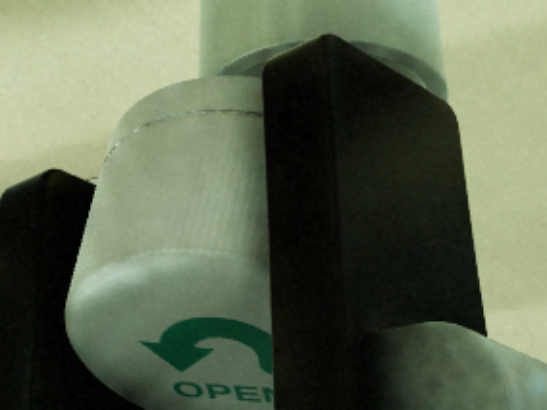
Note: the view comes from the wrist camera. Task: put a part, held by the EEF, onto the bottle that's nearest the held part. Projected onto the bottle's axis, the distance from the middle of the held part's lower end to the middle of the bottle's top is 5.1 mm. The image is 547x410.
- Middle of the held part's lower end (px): [255, 178]
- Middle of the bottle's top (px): [322, 108]
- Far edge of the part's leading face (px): [256, 266]
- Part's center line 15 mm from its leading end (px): [230, 303]
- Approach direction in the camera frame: [0.01, -0.81, 0.58]
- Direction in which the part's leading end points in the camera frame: [0.18, -0.67, 0.72]
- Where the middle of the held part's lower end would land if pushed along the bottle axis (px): [254, 134]
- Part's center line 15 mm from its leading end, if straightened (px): [257, 320]
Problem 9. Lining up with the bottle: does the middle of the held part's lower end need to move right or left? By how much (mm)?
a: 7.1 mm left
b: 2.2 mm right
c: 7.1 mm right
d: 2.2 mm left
c
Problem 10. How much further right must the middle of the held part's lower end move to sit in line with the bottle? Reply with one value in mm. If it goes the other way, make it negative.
+7.1
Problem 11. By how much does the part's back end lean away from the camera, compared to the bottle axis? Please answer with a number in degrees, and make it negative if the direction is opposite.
-12
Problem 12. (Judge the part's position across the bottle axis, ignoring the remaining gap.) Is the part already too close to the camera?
No
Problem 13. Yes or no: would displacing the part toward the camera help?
Yes
